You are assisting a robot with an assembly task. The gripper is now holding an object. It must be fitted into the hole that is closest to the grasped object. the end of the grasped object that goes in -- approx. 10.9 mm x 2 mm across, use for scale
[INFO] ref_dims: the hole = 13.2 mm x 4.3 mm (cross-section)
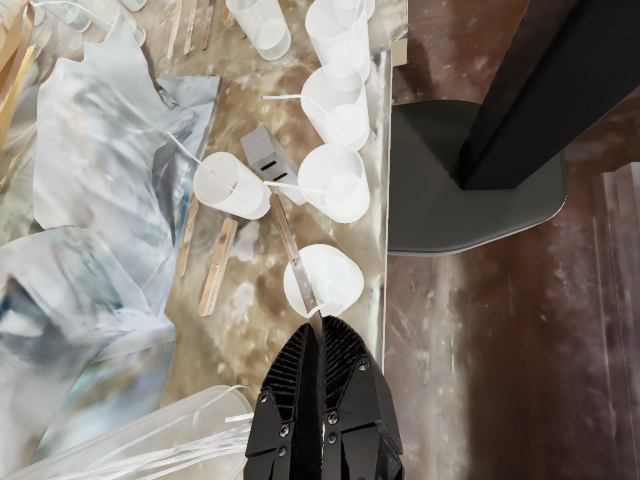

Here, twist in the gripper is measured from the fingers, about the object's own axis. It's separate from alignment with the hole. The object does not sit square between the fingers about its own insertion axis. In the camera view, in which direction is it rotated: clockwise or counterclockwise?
Counterclockwise

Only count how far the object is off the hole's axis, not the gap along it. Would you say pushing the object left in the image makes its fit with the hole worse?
Yes

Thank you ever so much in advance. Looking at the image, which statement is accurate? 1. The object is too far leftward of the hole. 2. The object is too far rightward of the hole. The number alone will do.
1

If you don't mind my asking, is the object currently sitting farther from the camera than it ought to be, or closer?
farther

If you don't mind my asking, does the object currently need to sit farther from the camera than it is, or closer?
closer

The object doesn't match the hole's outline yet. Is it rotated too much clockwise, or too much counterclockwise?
It's rotated too much counterclockwise.

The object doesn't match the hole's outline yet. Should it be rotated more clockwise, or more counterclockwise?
It should be rotated more clockwise.

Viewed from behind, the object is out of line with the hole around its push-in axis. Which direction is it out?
Counterclockwise
